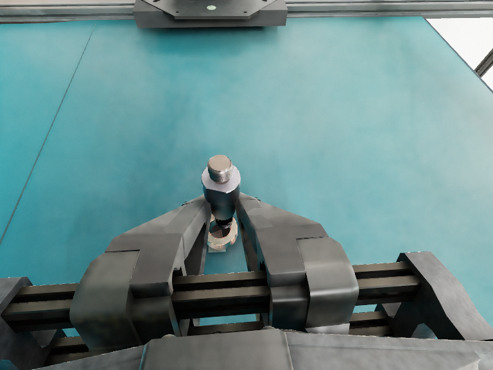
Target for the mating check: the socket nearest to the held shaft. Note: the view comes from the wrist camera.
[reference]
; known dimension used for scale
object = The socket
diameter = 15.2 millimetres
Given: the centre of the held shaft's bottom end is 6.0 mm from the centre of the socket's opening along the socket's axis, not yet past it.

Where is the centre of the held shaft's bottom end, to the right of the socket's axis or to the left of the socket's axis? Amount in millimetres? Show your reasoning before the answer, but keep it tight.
Lower end at (224, 221), socket at (219, 227)
Gap along the axis ≈ 6.0 mm
Pushed straight in, it lands at (224, 225)
Its miss has a component of 5.5 px right
Scale that way ≈ 1.42 px/mm
Offset = 5.5 / 1.42 = 3.9 mm
So: 3.9 mm right
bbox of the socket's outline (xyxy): [208, 218, 230, 238]
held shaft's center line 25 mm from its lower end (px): (223, 204)
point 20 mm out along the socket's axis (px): (217, 215)
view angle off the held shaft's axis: 24°
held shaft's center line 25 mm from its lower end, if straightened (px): (222, 204)
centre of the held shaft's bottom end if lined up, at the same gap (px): (219, 224)
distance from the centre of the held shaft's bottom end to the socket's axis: 4.1 mm
